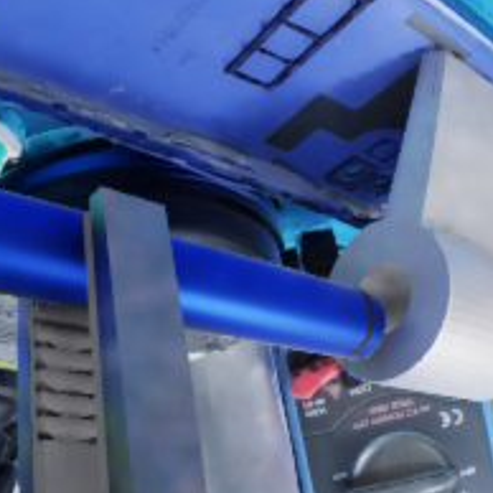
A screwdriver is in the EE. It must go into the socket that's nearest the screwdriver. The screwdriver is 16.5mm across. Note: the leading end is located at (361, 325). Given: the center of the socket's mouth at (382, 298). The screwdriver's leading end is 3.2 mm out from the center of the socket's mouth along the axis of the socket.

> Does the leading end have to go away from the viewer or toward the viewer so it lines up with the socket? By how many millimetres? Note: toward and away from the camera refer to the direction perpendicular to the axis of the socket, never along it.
Toward, 1.2 mm

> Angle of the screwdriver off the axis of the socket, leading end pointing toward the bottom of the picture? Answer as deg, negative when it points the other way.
-1
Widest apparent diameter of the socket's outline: 73 px
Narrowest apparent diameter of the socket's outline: 53 px
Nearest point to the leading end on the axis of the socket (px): (374, 295)
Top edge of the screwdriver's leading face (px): (370, 292)
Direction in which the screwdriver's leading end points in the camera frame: [0.85, 0.19, 0.49]
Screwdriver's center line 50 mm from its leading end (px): (201, 288)

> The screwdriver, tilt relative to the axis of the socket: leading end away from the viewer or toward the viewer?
Away

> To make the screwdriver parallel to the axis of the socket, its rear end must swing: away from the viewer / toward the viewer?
Away
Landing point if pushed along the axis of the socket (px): (370, 328)
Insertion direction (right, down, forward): [0.88, 0.21, 0.44]
